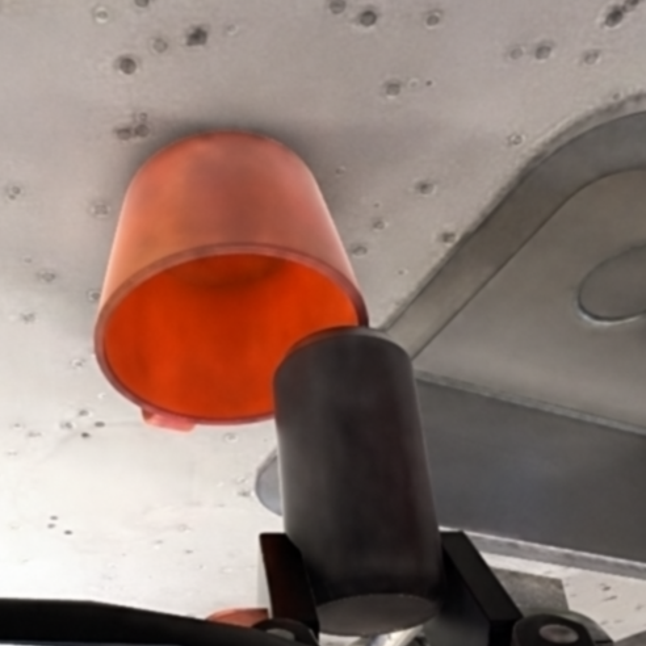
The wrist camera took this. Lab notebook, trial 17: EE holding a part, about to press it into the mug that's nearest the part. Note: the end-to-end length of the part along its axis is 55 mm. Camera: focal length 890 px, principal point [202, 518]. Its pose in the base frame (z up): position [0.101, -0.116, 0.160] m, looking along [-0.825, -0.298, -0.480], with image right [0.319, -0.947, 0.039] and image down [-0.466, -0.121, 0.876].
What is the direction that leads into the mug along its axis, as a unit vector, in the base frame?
[0.00, 0.00, -1.00]
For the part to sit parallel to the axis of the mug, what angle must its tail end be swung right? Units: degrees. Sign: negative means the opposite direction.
1
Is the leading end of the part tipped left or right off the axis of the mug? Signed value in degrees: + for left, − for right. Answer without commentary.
-1
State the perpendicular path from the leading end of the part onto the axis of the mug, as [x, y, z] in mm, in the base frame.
[-9.0, 19.9, 0.0]
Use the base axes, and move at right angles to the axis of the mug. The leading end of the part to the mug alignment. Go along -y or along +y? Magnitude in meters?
+y, 0.0199 m
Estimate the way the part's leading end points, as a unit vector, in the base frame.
[0.06, 0.01, -1.00]
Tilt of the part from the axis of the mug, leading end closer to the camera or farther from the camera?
Closer
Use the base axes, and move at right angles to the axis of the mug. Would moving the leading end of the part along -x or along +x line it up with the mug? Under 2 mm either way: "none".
-x
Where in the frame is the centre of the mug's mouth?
[231, 348]
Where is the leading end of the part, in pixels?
[340, 361]
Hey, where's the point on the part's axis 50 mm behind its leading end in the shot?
[367, 591]
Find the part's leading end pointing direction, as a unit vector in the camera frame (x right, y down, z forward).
[-0.03, -0.91, 0.42]
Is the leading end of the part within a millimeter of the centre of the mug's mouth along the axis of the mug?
No
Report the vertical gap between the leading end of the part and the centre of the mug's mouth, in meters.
0.0059 m
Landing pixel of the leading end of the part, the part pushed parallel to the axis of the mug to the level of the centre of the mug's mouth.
[336, 338]
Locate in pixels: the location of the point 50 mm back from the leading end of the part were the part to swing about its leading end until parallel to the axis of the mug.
[372, 584]
